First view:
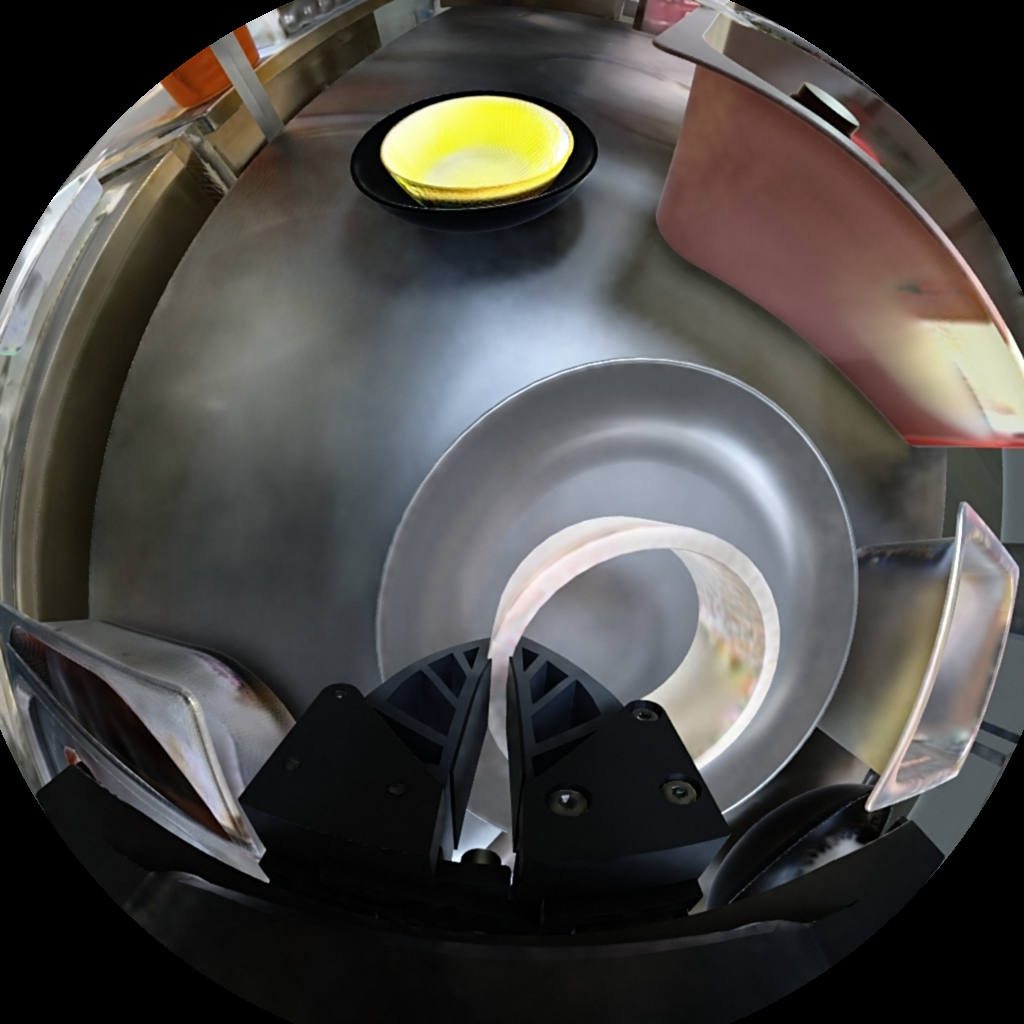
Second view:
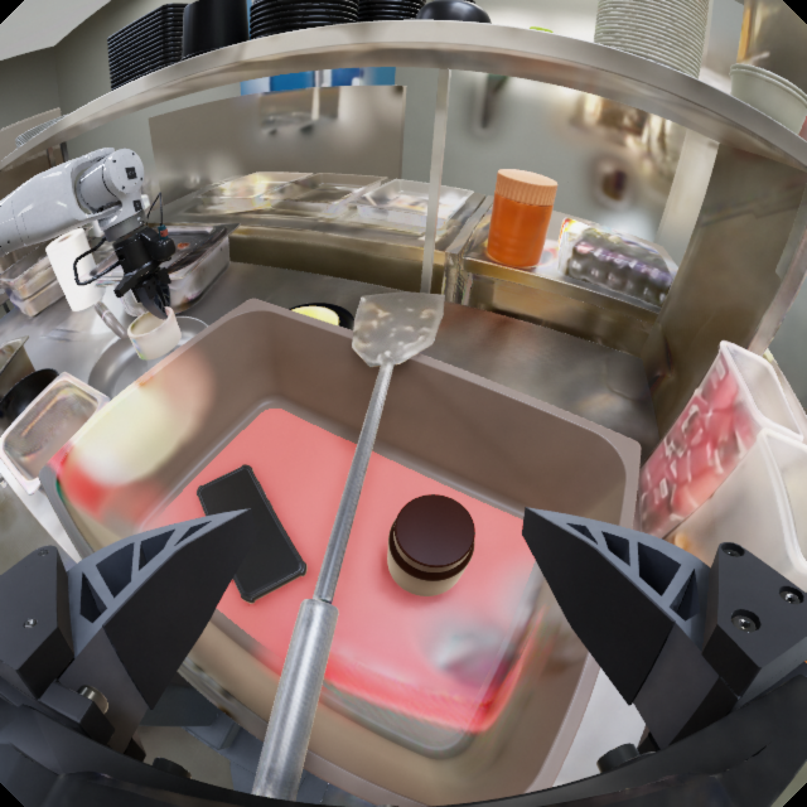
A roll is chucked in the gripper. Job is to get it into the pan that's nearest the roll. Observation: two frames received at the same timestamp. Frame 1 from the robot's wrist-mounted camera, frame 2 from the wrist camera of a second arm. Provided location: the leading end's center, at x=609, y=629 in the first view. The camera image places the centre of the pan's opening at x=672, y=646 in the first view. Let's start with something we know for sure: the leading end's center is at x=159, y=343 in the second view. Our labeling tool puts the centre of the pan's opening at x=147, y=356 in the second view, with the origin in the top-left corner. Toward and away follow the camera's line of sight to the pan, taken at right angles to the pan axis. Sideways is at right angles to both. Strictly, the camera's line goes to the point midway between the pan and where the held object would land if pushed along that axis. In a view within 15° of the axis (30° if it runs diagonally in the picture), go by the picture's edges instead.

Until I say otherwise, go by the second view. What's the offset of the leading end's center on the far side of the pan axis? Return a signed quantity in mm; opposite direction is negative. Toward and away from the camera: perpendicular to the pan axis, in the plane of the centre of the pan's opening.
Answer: 13
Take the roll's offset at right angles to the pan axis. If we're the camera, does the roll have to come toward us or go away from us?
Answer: toward us
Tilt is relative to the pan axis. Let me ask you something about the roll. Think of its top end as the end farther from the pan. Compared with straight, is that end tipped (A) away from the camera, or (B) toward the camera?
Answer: A
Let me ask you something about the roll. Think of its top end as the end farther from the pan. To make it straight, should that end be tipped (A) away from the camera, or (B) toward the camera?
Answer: B
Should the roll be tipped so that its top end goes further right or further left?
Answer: right
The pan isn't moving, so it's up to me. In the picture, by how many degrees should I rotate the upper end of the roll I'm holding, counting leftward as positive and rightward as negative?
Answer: -2°
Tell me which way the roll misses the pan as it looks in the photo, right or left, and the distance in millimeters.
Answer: Right, 29 millimeters
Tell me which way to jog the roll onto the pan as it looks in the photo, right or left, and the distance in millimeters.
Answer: Left, 29 millimeters
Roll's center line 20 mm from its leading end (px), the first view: x=623, y=647
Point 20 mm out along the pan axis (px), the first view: x=692, y=661
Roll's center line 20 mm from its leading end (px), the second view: x=155, y=334
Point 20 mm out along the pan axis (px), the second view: x=143, y=347
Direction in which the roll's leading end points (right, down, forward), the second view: [0.01, 0.71, 0.71]
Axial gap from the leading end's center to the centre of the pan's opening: 5 mm
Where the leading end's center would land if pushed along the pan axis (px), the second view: x=160, y=346
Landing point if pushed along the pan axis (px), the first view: x=606, y=625
